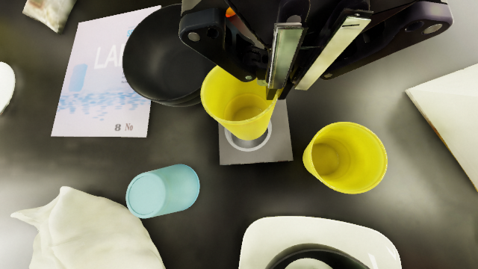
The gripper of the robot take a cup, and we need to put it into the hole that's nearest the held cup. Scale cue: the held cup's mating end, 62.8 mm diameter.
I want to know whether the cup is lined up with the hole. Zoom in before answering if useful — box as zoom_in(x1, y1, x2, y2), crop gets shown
zoom_in(190, 70, 290, 170)
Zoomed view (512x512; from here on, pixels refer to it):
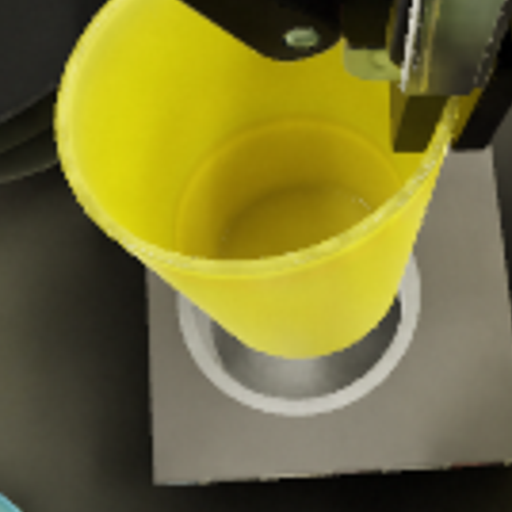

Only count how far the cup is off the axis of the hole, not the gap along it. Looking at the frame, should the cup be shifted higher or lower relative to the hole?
Lower

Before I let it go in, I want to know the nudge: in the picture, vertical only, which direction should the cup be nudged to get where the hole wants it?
Down

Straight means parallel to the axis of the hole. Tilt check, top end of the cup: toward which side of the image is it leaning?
Left

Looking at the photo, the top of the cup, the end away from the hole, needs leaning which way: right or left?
right

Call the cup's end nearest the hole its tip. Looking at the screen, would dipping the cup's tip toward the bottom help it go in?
No

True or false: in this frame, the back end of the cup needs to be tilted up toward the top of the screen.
False

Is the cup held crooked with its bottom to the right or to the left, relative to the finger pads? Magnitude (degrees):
right, 8°
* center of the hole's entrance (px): (296, 293)
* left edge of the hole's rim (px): (191, 297)
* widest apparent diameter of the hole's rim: 214 px
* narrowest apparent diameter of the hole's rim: 205 px
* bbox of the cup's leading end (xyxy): [208, 183, 401, 359]
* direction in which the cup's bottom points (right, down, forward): [0.18, 0.35, 0.92]
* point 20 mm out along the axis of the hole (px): (289, 276)

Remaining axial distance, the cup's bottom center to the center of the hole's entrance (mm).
Hard to tell when looking along the axis: about 10 to 36 mm. A look from the side would settle it.
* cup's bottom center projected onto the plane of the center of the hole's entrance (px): (306, 280)
